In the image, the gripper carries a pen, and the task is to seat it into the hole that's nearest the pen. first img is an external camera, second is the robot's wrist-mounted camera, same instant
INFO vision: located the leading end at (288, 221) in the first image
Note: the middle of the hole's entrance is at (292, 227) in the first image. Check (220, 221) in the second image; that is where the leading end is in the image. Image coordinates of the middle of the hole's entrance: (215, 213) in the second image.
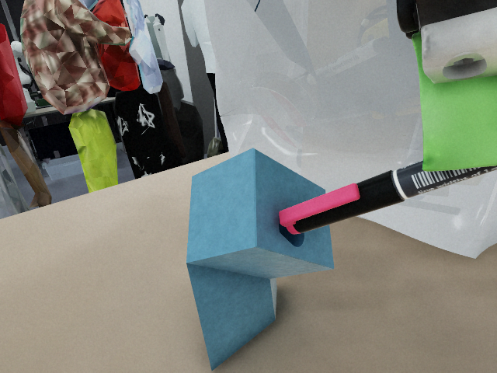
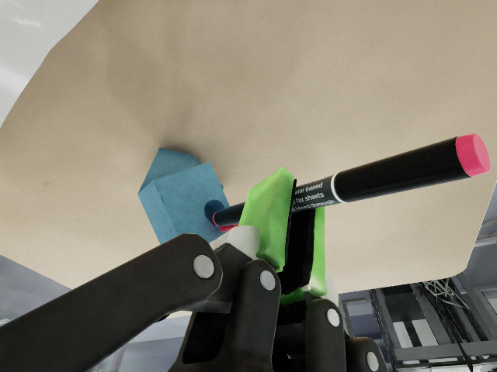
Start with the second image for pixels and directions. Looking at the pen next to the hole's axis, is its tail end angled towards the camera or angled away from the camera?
towards
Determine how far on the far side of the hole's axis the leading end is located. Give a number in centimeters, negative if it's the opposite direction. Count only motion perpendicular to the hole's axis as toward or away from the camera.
0.03
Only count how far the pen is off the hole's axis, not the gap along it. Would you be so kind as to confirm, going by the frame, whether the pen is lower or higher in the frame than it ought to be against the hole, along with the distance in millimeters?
Lower, 5.8 mm
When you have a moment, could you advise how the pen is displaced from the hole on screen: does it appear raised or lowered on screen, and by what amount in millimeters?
Lowered, 5.8 mm
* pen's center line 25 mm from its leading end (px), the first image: (343, 202)
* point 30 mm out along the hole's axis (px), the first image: (358, 210)
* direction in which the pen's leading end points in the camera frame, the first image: [-0.74, 0.34, 0.58]
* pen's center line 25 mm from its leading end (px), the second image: (239, 216)
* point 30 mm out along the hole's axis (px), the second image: (240, 204)
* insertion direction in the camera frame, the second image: [-0.58, 0.24, 0.78]
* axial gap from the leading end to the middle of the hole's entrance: 0.23 cm
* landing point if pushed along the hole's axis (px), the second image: (218, 221)
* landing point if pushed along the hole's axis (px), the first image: (283, 223)
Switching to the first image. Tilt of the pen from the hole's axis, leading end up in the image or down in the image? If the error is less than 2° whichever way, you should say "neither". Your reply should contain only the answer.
down
